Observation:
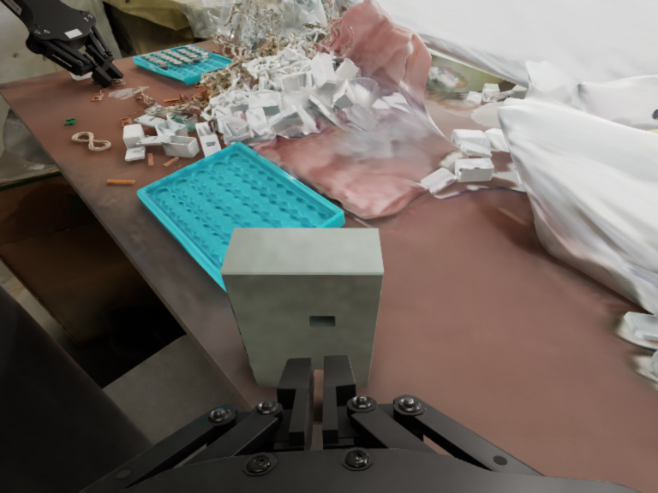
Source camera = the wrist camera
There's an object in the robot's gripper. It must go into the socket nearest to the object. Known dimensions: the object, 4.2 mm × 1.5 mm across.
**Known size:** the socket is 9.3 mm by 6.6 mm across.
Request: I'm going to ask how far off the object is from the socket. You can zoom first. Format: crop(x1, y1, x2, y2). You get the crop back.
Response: crop(240, 290, 410, 460)
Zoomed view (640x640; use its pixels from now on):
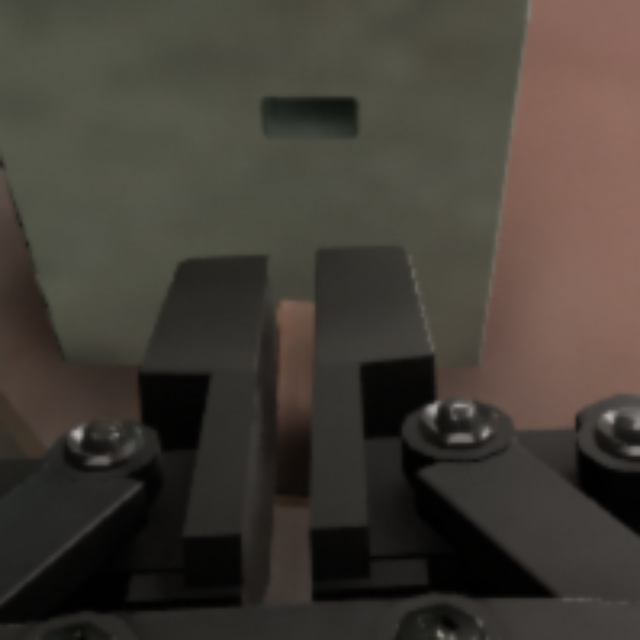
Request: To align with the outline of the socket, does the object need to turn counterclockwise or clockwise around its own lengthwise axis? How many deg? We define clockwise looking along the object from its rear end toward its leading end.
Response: Hard to tell from this view: somewhere between 4° clockwise and 26° counterclockwise. A closer look or another angle would help.
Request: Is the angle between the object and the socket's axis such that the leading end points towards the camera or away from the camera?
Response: away
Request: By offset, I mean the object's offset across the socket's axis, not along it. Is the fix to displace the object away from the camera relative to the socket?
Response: No
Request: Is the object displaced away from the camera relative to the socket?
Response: Yes
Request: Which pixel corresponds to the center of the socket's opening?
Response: x=309, y=118
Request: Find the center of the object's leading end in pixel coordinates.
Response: x=301, y=306
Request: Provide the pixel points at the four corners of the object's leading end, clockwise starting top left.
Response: x=279, y=297, x=325, y=301, x=323, y=315, x=277, y=311
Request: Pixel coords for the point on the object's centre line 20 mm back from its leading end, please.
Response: x=298, y=485
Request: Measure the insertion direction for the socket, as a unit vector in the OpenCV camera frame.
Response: [0.01, -0.68, 0.73]
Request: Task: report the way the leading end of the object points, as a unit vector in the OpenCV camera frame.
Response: [-0.01, -0.35, 0.93]
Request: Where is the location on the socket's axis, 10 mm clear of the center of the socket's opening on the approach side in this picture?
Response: x=306, y=211
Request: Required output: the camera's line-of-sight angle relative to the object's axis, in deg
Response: 40°
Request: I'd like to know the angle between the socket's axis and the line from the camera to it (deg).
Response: 55°
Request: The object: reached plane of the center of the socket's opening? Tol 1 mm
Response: no
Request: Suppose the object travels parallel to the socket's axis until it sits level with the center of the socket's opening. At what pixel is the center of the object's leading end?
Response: x=306, y=161
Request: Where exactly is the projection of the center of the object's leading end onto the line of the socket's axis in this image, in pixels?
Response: x=305, y=265
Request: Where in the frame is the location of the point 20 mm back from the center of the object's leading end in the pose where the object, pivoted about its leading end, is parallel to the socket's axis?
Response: x=293, y=543
